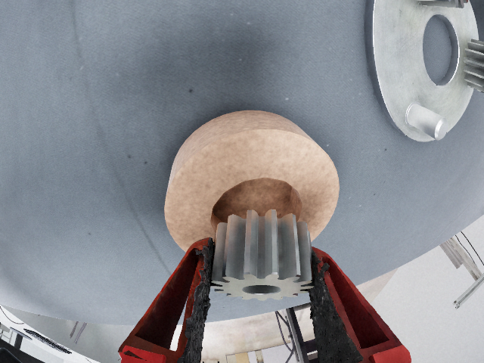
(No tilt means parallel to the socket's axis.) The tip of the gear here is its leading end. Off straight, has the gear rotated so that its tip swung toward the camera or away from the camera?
Toward the camera
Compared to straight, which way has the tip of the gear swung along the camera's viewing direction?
Toward the camera
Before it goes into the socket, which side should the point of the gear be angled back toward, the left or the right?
It should be angled back toward the left.
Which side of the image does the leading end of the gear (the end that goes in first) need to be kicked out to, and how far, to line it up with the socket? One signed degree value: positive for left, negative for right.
15°
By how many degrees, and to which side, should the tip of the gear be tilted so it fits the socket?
15° to the left
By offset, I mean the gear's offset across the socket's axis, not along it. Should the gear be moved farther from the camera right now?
No
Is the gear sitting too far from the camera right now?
Yes
